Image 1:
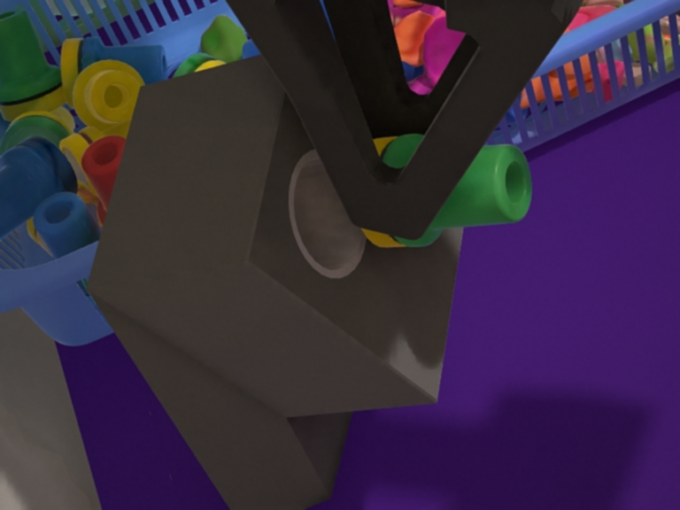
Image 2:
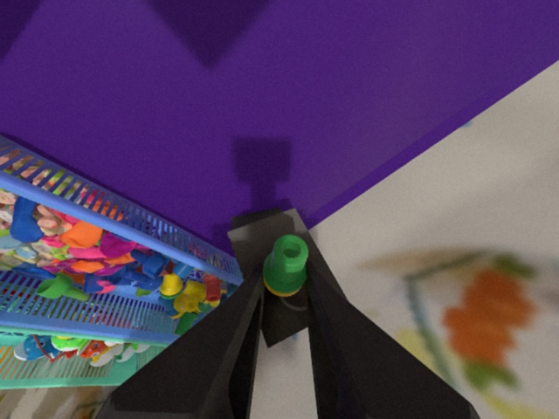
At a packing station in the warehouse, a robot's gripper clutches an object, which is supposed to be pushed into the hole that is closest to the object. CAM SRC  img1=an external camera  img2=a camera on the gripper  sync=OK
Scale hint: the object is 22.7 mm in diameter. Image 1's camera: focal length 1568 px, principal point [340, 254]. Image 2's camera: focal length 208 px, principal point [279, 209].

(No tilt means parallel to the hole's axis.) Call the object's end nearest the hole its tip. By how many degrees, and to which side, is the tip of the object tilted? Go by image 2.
2° to the left
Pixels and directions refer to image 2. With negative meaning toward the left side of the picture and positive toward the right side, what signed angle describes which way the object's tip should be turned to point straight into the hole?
+2°
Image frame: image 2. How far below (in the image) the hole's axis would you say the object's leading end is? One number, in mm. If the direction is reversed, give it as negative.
-3
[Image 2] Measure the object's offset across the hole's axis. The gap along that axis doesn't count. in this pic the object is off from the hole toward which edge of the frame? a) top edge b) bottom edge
a
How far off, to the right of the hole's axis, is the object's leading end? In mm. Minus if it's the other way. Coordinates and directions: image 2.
-9
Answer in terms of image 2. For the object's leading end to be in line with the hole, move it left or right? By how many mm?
9 mm right
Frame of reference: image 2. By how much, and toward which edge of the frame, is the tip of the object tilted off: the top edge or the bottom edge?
5° toward the bottom edge
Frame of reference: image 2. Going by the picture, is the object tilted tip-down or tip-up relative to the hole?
tip-down
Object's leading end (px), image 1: [380, 193]
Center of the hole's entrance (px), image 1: [329, 213]
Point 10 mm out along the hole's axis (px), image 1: [369, 205]
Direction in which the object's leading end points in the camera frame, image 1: [-0.83, 0.04, 0.56]
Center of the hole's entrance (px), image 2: [299, 284]
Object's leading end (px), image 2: [283, 275]
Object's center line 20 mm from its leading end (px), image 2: [287, 260]
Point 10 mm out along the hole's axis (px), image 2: [301, 280]
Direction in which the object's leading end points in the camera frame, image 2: [-0.09, 0.61, 0.78]
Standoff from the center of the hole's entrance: 7 mm
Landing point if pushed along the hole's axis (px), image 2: [282, 278]
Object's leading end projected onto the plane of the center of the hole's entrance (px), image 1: [353, 198]
